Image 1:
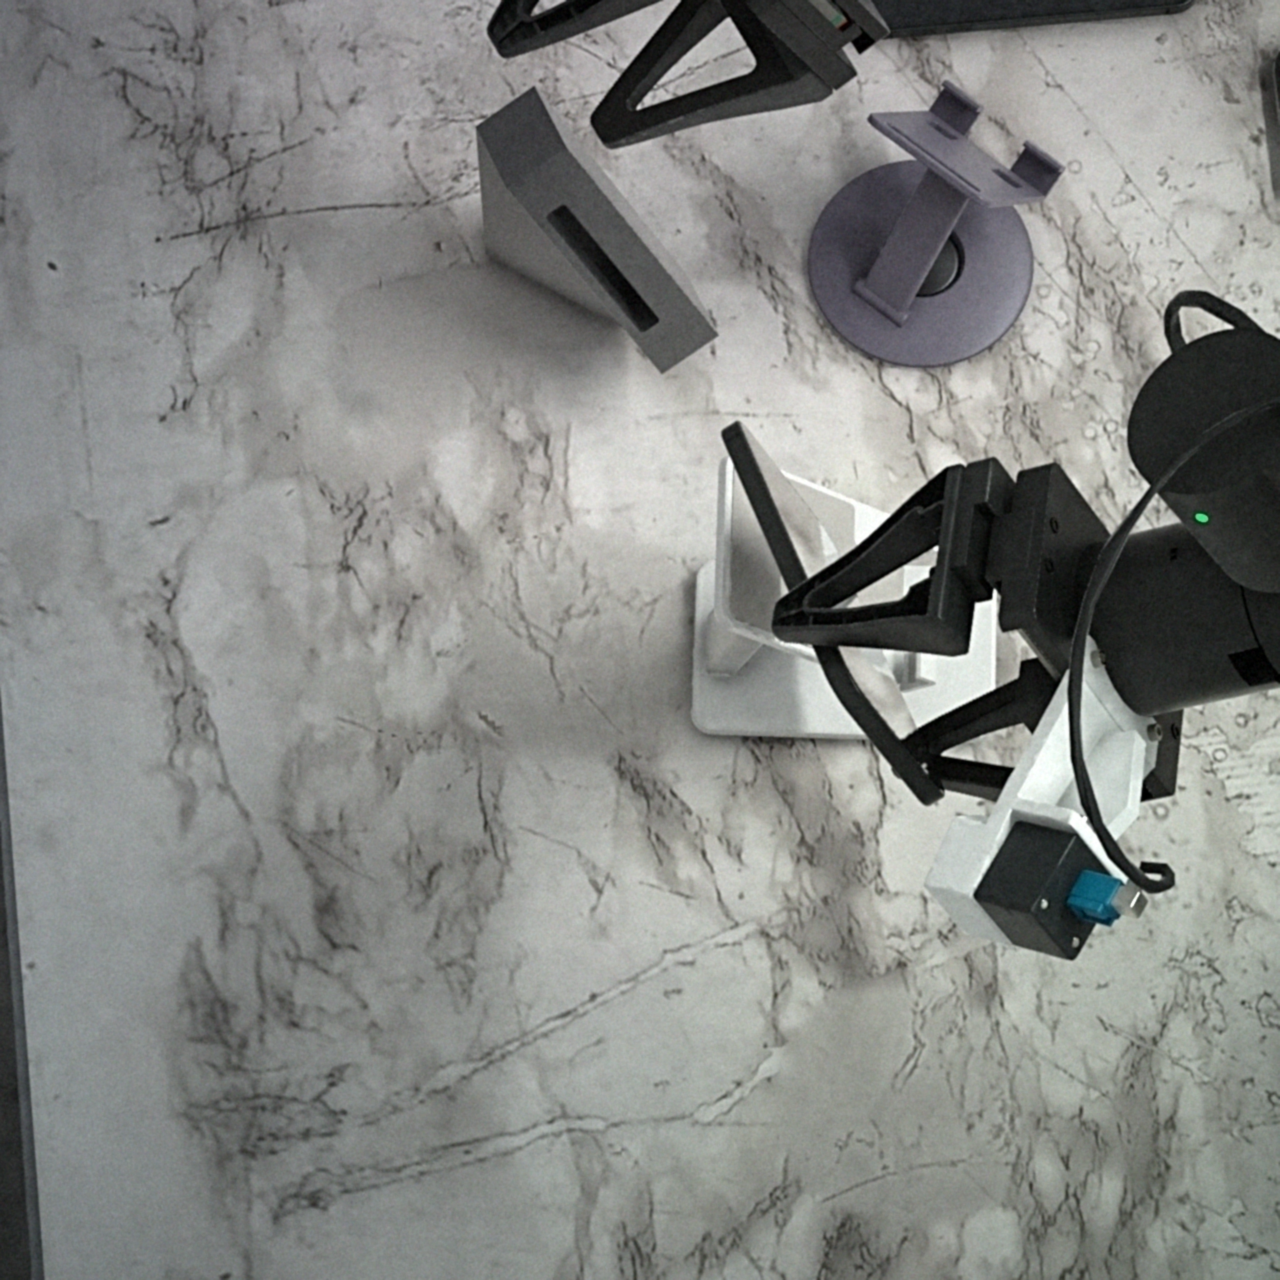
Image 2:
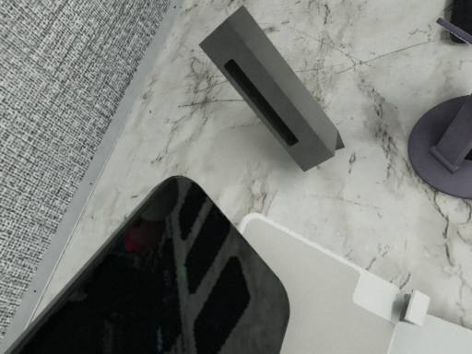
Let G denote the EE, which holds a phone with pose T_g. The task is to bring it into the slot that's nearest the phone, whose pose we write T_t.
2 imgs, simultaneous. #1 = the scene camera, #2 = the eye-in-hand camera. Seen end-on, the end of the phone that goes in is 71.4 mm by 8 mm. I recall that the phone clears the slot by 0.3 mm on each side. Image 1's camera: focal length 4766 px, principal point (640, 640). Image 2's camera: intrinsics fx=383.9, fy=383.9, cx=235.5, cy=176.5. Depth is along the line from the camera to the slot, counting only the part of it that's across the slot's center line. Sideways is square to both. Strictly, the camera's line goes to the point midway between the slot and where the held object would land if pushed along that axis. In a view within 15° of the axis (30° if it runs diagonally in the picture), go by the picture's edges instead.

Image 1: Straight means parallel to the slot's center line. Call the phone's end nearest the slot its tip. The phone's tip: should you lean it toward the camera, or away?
toward
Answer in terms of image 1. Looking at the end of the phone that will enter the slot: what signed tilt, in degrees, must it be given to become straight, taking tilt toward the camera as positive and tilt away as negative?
3°
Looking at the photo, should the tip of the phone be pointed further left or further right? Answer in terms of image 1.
It should be pointed further left.
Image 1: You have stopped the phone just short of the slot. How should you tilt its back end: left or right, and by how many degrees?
Right, 3°
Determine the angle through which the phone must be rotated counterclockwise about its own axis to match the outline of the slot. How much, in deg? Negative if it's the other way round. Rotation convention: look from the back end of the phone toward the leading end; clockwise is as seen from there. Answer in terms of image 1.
+1
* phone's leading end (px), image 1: (771, 476)
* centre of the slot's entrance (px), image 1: (603, 269)
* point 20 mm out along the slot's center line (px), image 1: (620, 302)
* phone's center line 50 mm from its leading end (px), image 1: (811, 566)
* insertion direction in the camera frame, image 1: [-0.31, -0.64, 0.70]
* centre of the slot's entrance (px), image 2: (262, 104)
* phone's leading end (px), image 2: (235, 236)
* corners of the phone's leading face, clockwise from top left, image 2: (179, 183), (193, 175), (287, 285), (272, 290)
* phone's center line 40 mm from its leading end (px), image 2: (190, 322)
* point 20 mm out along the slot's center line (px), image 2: (255, 118)
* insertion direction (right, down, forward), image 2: [0.27, -0.57, 0.78]
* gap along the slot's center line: 130.4 mm
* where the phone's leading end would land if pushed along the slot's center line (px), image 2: (289, 98)
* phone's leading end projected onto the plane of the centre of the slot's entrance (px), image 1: (652, 252)
